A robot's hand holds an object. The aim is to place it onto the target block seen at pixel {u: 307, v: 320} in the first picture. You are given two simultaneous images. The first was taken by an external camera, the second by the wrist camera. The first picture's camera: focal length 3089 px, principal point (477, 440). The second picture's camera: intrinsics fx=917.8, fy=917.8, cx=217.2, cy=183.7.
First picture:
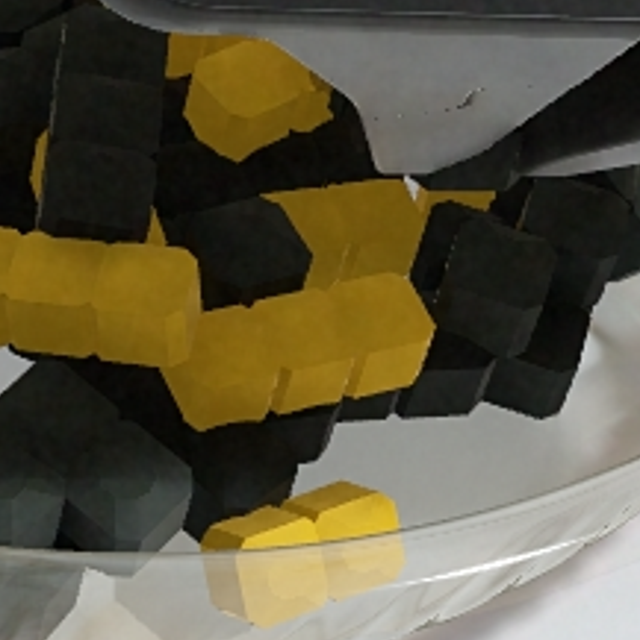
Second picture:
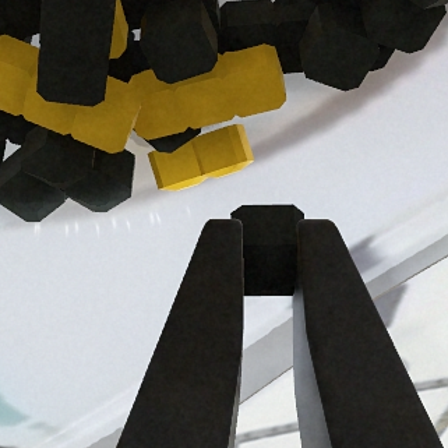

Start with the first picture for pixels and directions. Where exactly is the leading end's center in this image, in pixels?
(457, 149)
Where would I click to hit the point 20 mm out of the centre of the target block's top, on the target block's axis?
(360, 149)
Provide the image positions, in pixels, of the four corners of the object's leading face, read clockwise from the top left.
(392, 106), (501, 108), (522, 191), (411, 191)
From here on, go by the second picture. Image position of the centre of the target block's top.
(206, 108)
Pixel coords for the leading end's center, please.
(266, 230)
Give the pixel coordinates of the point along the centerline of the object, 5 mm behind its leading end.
(268, 261)
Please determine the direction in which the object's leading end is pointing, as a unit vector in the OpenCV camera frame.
[0.00, -0.67, 0.74]
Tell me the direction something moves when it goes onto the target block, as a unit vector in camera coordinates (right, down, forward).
[-0.02, -0.66, 0.75]
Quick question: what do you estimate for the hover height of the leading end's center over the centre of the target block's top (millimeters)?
22.1 mm
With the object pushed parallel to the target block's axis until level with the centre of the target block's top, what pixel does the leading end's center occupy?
(256, 116)
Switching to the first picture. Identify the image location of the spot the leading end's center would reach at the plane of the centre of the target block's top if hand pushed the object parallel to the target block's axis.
(392, 337)
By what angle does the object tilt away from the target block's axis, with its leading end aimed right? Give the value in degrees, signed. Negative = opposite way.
1
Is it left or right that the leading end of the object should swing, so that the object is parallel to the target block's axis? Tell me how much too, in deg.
left, 1°
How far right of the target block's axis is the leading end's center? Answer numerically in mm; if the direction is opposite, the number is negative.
6.8
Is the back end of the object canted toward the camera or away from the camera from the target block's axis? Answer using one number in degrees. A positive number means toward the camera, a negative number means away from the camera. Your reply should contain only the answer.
1
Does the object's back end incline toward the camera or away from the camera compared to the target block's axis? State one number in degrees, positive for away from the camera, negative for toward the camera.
-1
